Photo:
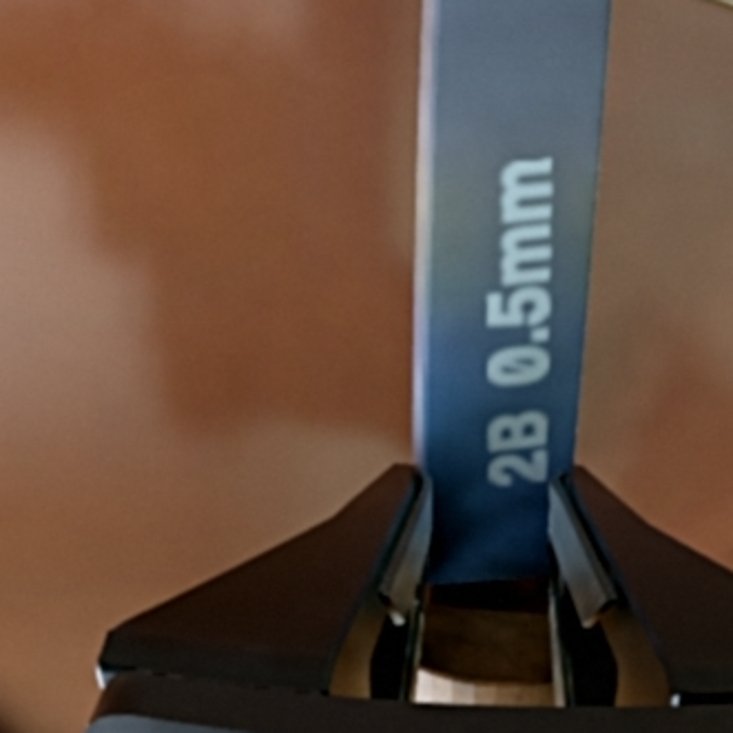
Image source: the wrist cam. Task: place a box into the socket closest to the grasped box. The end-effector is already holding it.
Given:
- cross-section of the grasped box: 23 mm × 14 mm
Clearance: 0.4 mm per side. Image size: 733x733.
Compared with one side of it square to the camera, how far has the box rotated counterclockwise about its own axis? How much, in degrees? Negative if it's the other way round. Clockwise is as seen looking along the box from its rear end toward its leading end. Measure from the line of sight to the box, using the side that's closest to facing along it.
11
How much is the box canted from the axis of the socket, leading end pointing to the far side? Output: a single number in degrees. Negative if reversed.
1
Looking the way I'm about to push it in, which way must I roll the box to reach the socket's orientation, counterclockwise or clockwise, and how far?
Clockwise, 15°.
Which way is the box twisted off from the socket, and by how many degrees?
Counterclockwise, 15°
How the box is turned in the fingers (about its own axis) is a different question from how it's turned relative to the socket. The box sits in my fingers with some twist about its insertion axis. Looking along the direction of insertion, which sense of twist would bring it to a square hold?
Clockwise
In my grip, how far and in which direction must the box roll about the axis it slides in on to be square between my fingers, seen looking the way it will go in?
11° clockwise
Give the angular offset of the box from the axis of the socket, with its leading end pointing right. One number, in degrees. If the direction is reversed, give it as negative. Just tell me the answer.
1
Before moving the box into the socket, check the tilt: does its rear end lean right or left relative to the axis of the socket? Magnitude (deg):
1 degree left
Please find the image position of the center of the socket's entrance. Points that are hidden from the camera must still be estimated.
(496, 582)
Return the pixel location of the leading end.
(486, 555)
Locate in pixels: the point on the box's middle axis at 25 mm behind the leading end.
(492, 429)
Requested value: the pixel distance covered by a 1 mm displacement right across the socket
6.0
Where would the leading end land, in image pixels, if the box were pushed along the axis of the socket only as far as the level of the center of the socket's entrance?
(485, 578)
